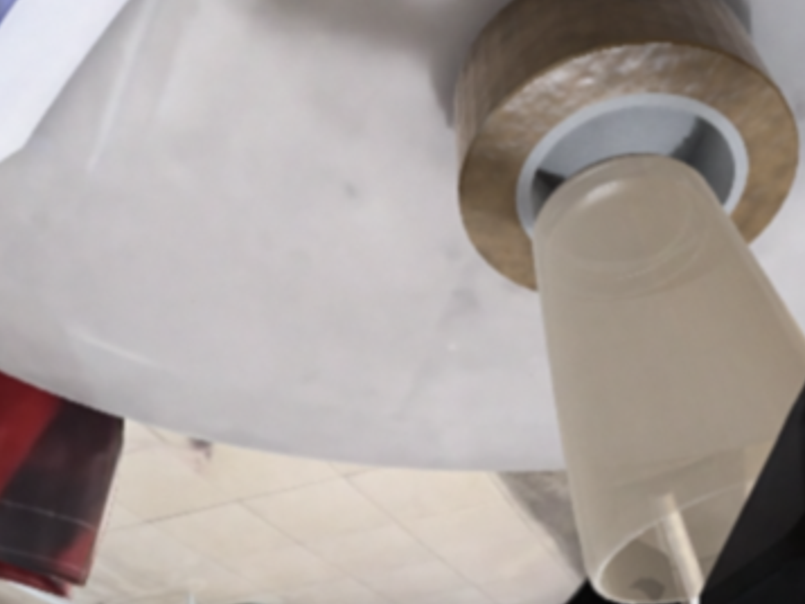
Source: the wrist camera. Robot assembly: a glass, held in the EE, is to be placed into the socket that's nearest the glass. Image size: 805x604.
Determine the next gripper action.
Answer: Swing the glass's back end 3.5° left, pivoting on its leading end. Move the glass 5.8 mm right and 9.3 mm toward the camera. Then slide it straight in.

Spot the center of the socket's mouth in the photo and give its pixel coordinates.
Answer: (634, 190)

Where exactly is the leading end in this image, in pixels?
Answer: (622, 221)

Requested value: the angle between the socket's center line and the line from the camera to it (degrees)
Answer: 43.9°

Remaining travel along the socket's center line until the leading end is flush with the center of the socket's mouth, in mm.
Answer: 1.5 mm

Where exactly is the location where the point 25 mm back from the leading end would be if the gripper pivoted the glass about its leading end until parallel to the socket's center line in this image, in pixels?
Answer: (640, 286)

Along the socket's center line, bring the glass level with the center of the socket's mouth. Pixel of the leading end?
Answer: (621, 218)
